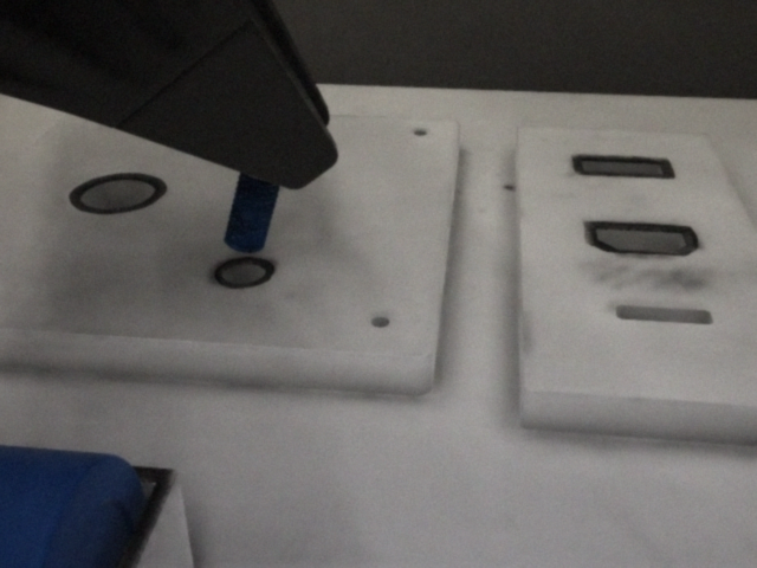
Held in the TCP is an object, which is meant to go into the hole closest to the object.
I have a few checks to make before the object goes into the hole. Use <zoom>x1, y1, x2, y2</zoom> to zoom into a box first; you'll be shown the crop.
<zoom>180, 150, 330, 300</zoom>
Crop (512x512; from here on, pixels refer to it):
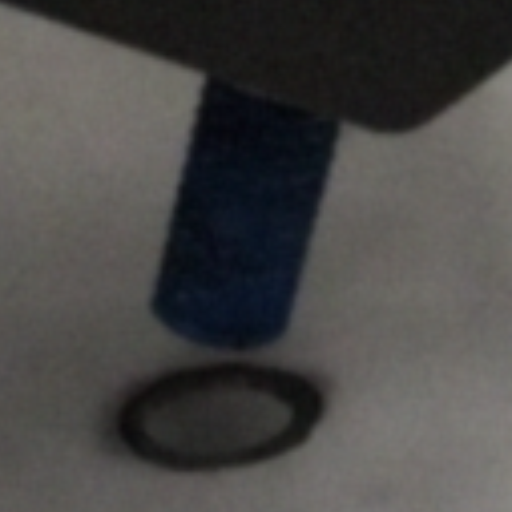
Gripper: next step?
Tilt the object's back end 16 deg left and 4 deg farther from the camera, pivoting on its bottom. Move the object 0.7 mm left and 4.1 mm closer to the camera. Then push it straight in.
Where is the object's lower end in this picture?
(219, 313)
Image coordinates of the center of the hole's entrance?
(218, 414)
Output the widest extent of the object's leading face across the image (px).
139 px
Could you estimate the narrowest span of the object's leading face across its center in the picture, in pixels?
72 px
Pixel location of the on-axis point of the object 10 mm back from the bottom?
(256, 168)
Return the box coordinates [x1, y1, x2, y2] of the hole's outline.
[142, 377, 292, 454]
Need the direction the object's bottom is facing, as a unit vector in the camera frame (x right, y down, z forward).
[-0.29, 0.80, 0.52]
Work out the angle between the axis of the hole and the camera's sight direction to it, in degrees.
59 deg
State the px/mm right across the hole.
17.3
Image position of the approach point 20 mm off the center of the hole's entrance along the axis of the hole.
(187, 102)
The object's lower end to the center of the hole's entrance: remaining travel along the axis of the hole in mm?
4.4 mm
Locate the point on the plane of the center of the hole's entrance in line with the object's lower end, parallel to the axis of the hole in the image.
(225, 378)
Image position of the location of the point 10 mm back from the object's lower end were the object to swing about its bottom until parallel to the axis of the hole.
(204, 160)
